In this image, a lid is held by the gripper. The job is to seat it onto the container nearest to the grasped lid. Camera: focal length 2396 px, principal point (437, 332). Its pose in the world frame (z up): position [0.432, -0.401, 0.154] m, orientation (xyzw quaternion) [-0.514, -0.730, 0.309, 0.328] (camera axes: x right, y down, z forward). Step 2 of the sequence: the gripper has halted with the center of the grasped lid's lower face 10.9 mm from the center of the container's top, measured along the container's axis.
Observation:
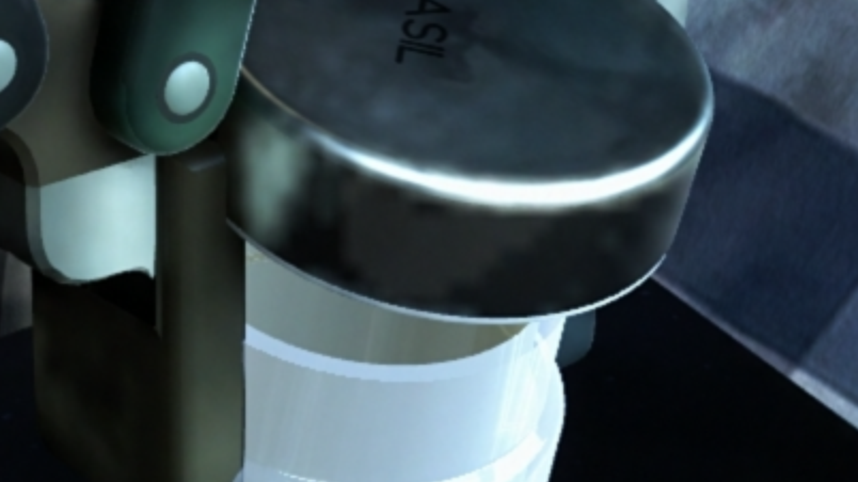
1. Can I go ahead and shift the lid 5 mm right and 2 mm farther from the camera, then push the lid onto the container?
No. That move goes the wrong way. Tilt the lid's rear end 2.1° left, pivoting on its leading end. Shift the lid 5 mm left and 2 mm farther from the camera. Then push it straight on.
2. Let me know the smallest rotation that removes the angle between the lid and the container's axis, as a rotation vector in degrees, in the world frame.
[2, -1, 0]
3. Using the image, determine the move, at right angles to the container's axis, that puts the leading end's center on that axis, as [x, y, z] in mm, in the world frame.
[-1.0, -4.8, 0.0]
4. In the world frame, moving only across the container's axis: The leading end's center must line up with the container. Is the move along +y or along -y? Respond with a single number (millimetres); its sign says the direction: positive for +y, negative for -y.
-5
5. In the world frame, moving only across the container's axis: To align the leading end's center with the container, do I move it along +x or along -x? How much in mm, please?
1 mm -x
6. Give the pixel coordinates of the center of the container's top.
(365, 246)
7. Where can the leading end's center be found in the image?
(432, 166)
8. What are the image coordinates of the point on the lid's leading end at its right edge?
(676, 220)
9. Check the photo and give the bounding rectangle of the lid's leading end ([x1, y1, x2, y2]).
[181, 29, 676, 326]
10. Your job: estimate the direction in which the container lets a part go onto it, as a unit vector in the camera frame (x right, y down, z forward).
[-0.16, 0.79, 0.59]
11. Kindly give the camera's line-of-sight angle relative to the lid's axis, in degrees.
56.2
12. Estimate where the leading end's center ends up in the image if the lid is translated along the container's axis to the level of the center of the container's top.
(412, 267)
